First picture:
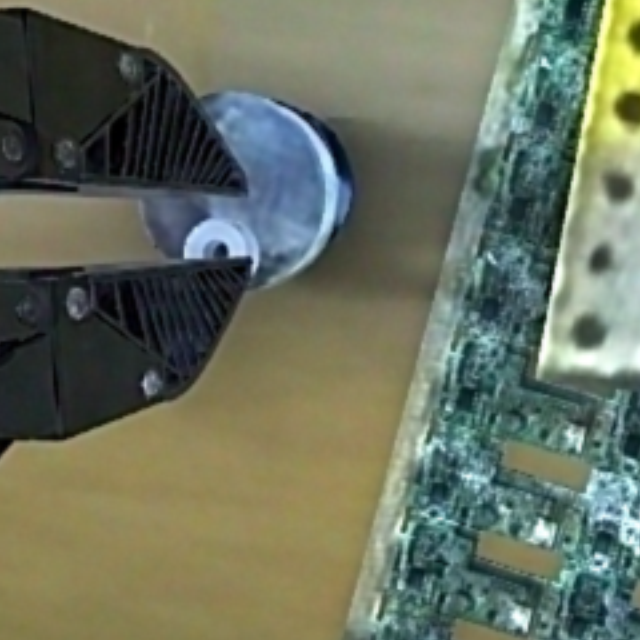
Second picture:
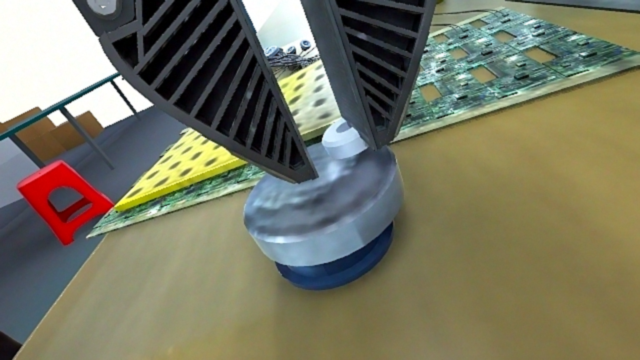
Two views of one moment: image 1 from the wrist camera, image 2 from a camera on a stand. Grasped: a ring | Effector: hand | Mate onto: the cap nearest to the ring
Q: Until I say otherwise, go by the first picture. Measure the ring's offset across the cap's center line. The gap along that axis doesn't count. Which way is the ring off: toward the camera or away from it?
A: Toward the camera, 2.1 mm.

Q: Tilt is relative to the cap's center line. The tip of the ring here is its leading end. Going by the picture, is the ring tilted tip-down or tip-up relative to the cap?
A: tip-down

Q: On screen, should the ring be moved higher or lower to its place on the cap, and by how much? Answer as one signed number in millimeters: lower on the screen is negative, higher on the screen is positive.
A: +14.4 mm

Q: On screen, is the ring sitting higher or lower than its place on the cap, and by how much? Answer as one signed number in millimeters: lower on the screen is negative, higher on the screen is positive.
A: -14.4 mm

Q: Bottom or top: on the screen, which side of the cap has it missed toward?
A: bottom
